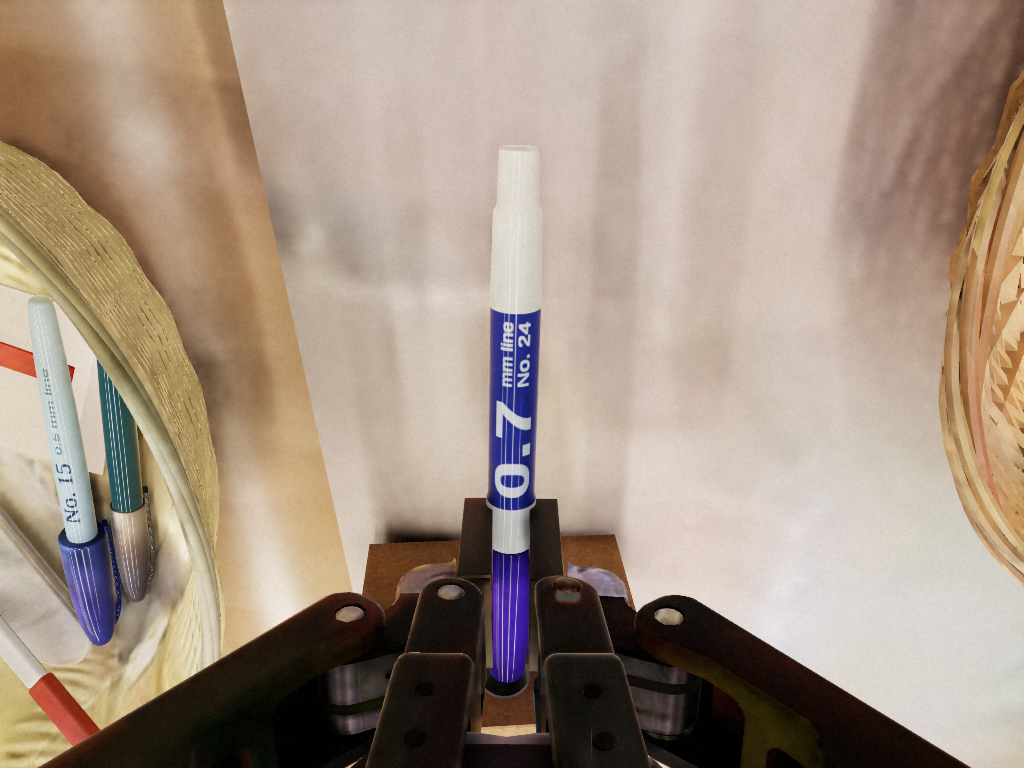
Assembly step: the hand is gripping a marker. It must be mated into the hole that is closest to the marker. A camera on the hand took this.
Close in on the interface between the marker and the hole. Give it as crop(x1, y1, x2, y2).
crop(410, 540, 610, 740)
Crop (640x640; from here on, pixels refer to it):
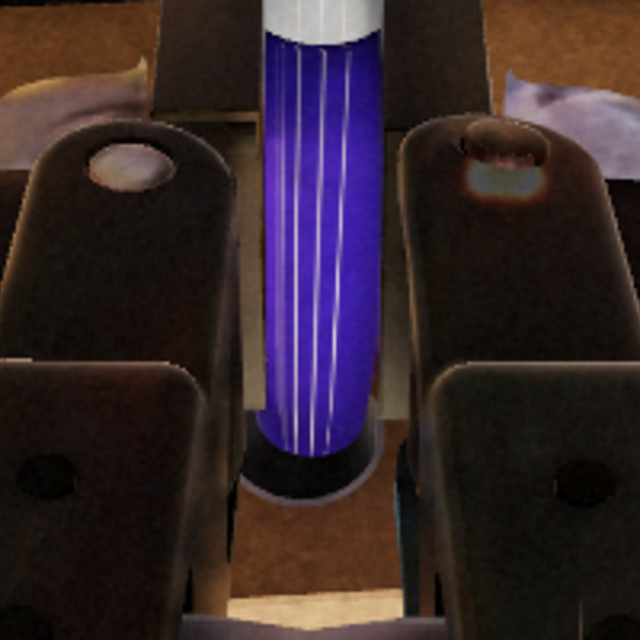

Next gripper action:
Swing the marker's back end 6° toward the viewer, pivoting on its leading end. Shift the marker 0.1 cm to the left and 0.1 cm toward the viewer. Then guide it straight in.
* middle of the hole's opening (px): (301, 431)
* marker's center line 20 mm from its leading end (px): (315, 232)
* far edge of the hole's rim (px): (302, 367)
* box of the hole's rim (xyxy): [225, 367, 377, 498]
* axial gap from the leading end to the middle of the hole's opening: 0.1 cm
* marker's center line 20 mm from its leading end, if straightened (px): (312, 250)
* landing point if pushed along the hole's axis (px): (310, 423)
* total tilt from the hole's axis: 6°
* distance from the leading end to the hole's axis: 0.1 cm
